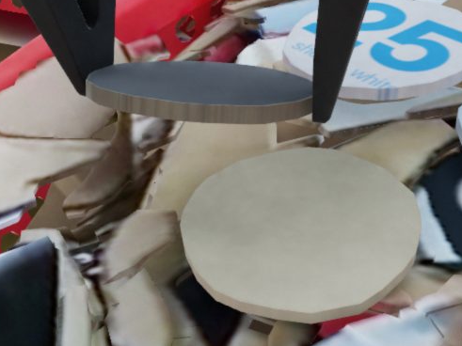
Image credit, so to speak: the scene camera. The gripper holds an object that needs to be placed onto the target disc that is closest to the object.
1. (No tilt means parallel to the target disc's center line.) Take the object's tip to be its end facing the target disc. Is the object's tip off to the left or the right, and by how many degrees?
The left, 8.8°
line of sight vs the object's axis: 78.4°
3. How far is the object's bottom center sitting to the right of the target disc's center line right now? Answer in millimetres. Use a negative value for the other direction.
-21
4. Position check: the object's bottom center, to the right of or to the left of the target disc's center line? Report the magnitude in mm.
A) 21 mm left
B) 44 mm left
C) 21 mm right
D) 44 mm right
A
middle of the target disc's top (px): (298, 219)
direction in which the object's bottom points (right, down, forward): [-0.04, 0.90, 0.44]
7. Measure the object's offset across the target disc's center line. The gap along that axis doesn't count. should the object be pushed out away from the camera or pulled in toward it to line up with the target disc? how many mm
pulled in toward the camera, 13 mm
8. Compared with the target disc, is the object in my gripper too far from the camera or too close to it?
It's too far from the camera.
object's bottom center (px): (203, 95)
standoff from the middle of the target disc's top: 30 mm
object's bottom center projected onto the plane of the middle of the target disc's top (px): (215, 193)
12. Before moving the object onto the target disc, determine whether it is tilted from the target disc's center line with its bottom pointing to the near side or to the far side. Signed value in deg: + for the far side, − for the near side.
-19.2
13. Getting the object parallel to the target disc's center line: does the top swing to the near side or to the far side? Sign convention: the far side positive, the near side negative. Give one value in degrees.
-19.2
